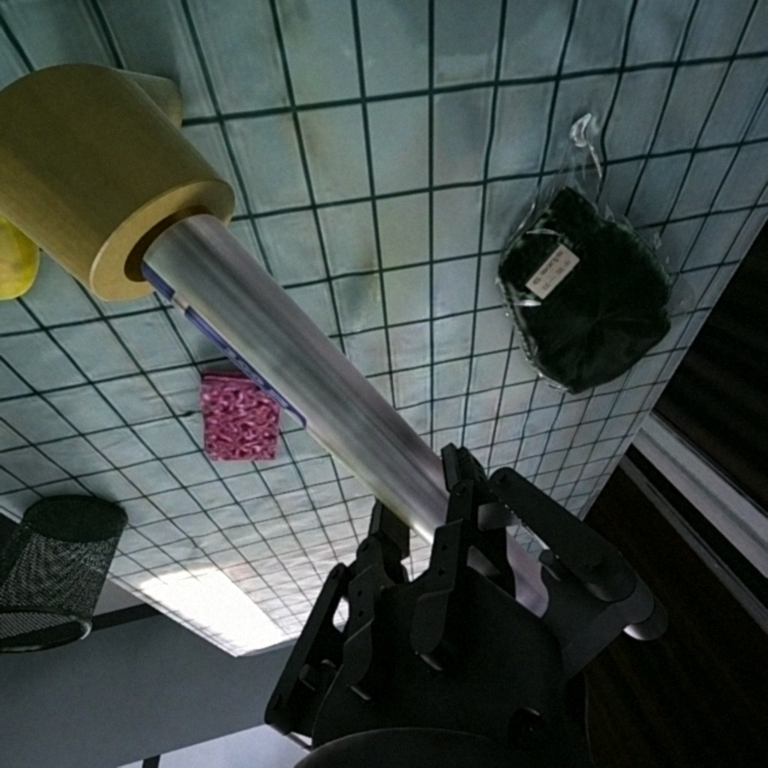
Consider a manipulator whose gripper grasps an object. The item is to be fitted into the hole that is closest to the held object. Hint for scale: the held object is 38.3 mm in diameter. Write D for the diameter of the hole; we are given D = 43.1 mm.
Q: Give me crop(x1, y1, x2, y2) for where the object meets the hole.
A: crop(70, 50, 480, 460)
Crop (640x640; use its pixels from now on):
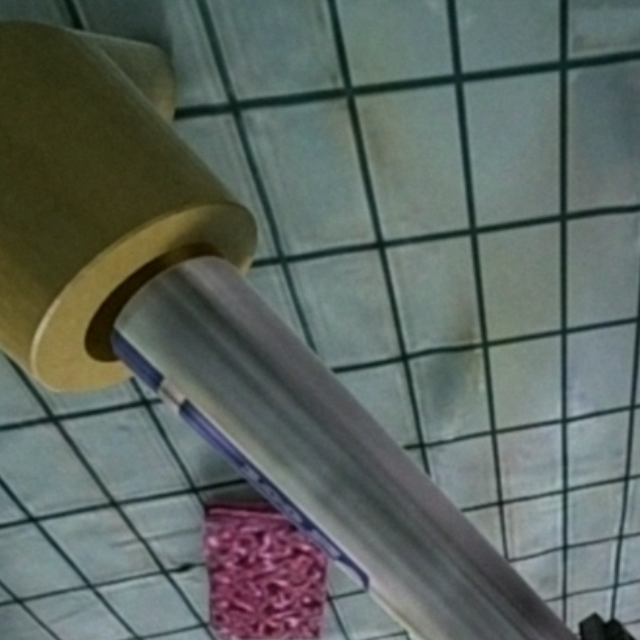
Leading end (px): (169, 303)
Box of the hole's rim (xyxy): [84, 242, 225, 362]
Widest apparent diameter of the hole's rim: 170 px
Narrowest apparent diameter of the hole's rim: 74 px
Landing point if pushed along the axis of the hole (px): (166, 300)
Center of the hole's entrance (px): (160, 305)
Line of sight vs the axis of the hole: 69 degrees
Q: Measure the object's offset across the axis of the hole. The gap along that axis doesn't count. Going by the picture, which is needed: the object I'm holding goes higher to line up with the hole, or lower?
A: lower
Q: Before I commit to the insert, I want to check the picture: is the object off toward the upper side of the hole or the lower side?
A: It's off toward the upper side in the picture.
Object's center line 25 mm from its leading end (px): (242, 377)
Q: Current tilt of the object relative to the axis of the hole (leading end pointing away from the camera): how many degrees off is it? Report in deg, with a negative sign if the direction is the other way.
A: 0
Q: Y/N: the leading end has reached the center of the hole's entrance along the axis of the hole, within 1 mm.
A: Yes
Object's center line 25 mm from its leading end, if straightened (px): (243, 376)
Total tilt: 1 degree
